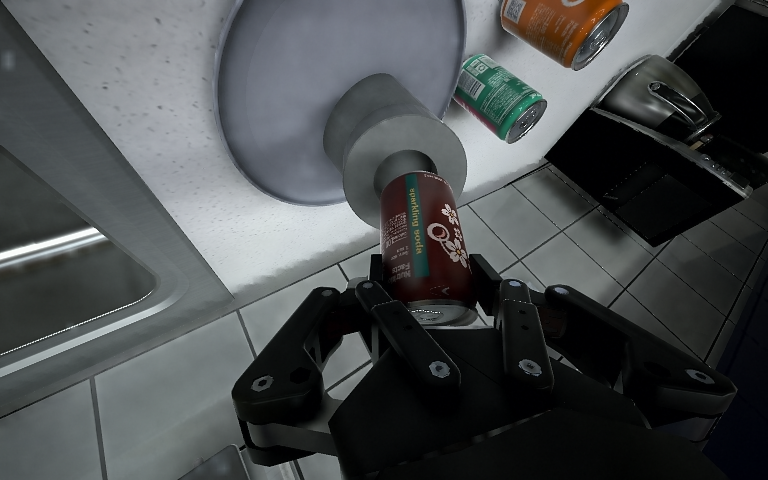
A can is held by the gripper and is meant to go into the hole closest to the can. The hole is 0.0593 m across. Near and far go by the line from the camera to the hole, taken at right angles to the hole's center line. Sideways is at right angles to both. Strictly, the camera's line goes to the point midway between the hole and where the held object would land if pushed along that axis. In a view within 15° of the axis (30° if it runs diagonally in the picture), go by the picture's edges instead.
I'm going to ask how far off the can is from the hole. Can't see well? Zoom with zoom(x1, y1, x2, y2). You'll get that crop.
zoom(300, 110, 620, 430)
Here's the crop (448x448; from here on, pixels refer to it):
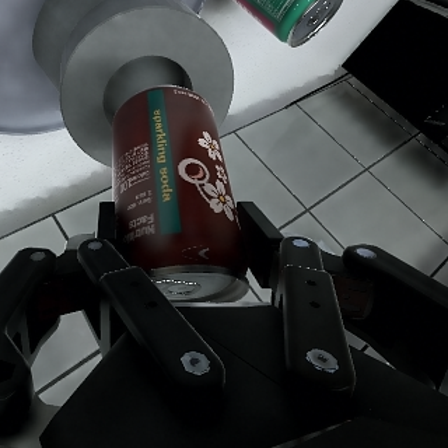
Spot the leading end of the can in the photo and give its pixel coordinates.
[161, 115]
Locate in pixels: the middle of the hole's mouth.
[148, 101]
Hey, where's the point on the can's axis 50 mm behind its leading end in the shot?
[169, 186]
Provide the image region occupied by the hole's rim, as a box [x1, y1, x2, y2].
[102, 55, 192, 140]
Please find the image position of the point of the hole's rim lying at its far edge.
[163, 136]
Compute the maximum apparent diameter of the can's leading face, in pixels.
82 px
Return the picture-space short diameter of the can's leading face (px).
58 px
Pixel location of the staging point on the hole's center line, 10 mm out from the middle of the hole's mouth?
[151, 107]
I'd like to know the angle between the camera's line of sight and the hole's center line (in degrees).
28°
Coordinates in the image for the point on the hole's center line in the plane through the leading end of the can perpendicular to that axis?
[157, 123]
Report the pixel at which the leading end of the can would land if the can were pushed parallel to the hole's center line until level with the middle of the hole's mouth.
[151, 94]
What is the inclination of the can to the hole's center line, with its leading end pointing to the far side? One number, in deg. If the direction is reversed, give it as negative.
-13
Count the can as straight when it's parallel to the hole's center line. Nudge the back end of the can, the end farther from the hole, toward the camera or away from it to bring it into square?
Toward the camera
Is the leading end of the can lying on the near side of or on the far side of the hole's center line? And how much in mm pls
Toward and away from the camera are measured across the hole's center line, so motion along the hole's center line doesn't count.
near side, 3.5 mm
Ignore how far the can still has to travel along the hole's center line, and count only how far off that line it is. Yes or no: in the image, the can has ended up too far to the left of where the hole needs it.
No
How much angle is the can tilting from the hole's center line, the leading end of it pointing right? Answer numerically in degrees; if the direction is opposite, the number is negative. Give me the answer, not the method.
12
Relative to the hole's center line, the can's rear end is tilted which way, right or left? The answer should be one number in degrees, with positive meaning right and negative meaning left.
-12
